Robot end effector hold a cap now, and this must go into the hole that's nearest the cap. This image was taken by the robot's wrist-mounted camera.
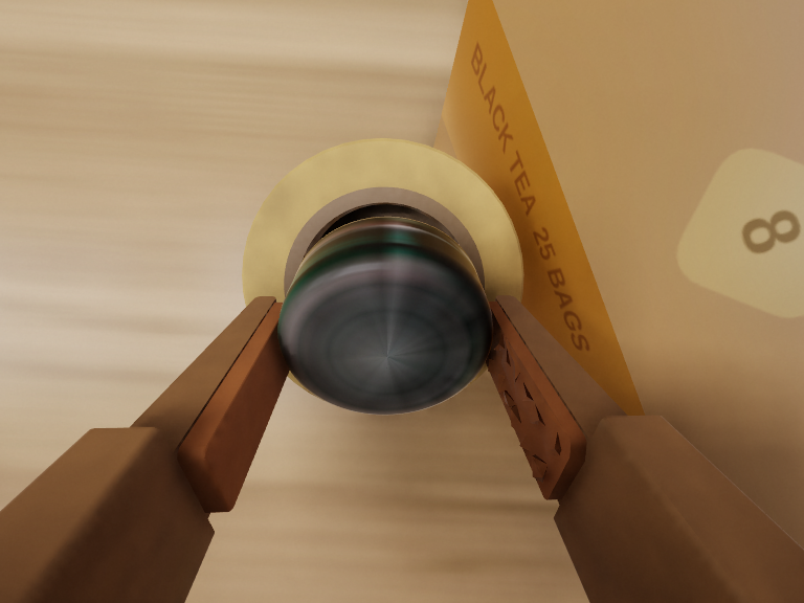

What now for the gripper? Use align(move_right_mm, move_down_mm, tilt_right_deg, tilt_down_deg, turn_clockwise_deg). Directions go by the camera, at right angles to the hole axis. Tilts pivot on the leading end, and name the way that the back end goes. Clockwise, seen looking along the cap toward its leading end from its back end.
align(-0.6, -0.5, 0, -20, 0)
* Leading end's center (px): (388, 304)
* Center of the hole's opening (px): (385, 293)
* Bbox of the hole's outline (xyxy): [298, 202, 471, 371]
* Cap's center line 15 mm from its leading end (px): (388, 351)
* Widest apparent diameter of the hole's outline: 173 px
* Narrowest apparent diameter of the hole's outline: 168 px
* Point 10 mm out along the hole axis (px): (385, 303)
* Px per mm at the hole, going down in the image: 3.8
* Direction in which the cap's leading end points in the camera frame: [-0.04, -0.57, 0.82]
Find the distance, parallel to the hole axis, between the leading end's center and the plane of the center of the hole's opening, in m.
Hard to tell from nearly end-on: probably 0.000 to 0.011 m. A look from the side would settle it.
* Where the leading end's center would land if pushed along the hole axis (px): (388, 294)
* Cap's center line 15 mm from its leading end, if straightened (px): (388, 327)
